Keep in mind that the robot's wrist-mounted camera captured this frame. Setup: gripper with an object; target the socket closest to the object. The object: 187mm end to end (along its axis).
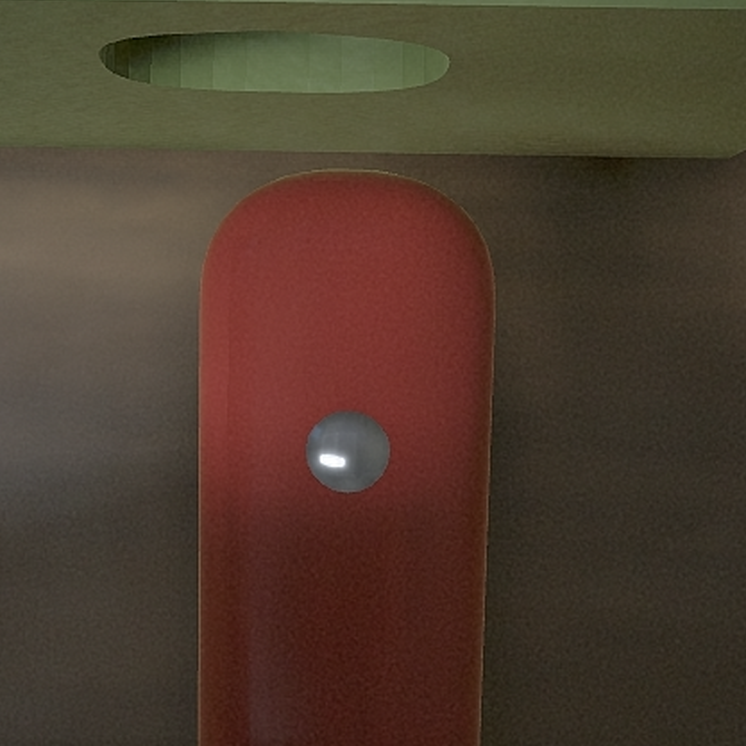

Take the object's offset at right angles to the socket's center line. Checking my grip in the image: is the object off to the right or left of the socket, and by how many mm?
Right, 4.4 mm

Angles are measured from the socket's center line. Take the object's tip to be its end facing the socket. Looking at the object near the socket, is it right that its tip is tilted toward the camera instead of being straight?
No

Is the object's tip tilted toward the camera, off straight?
No.
